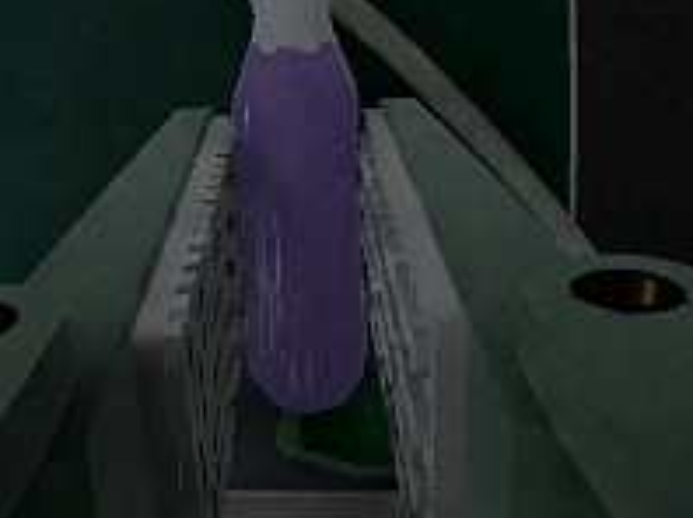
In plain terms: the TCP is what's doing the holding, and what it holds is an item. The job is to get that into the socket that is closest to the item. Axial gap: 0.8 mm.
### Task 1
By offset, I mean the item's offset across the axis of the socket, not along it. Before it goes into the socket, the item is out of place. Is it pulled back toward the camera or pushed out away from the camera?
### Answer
Pushed out

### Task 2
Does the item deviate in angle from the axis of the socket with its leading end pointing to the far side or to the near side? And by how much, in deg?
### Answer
6° to the far side

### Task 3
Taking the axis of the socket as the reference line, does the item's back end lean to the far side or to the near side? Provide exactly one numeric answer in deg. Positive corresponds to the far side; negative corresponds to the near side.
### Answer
-6
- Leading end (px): (309, 392)
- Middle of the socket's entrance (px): (375, 423)
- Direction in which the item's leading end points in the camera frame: [0.03, 0.88, 0.48]
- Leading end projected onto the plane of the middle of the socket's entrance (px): (310, 397)
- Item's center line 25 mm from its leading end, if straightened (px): (298, 213)
